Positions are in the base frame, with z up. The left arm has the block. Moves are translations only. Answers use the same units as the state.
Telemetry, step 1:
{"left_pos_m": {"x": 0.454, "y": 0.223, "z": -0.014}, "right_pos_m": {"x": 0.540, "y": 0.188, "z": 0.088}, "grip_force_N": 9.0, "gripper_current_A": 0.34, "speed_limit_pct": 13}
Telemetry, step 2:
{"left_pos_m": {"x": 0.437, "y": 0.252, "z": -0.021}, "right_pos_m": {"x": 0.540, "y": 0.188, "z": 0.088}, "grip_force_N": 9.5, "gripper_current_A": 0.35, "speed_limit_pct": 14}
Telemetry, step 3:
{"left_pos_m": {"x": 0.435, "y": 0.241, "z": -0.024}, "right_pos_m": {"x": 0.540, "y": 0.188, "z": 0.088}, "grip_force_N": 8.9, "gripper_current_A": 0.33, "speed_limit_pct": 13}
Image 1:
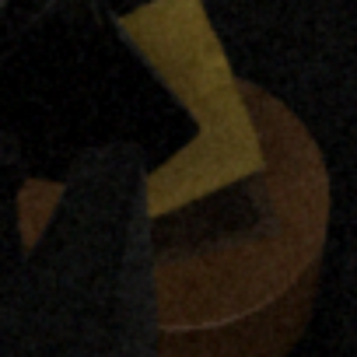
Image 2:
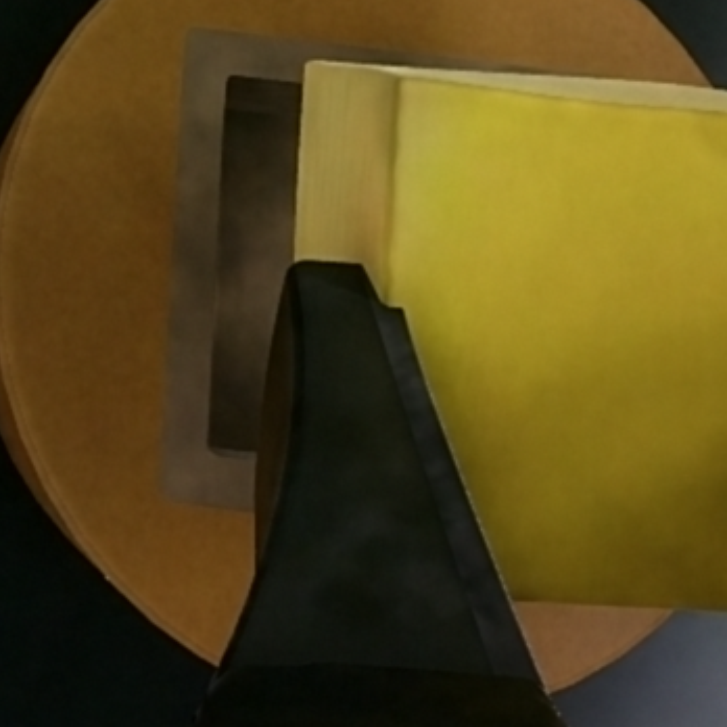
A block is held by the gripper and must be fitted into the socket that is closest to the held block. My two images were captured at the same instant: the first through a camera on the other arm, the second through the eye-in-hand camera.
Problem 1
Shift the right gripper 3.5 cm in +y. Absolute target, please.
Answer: {"x": 0.540, "y": 0.223, "z": 0.088}
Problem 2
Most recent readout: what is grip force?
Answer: 8.9 N
